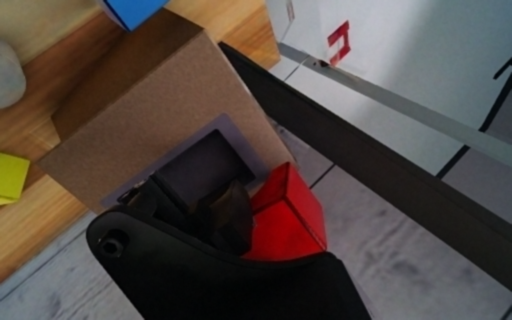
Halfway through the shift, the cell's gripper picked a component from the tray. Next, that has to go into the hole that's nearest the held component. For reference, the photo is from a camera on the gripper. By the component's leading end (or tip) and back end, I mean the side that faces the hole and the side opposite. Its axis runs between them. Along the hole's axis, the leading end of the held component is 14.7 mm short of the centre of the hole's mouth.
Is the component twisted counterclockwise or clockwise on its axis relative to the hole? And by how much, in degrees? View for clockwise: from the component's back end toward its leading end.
1.9 degrees counterclockwise

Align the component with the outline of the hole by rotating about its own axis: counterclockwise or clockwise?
clockwise

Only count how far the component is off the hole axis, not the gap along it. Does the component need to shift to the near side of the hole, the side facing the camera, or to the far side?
near

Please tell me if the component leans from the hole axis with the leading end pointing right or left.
right

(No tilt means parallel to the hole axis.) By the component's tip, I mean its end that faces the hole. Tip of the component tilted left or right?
Right

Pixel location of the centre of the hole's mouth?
[186, 188]

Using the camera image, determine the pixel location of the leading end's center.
[253, 212]

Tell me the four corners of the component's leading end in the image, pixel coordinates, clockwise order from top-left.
[190, 217], [288, 160], [323, 207], [225, 255]

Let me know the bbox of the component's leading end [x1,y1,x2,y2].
[190, 160, 323, 255]

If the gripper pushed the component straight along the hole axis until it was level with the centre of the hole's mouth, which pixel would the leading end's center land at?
[251, 196]
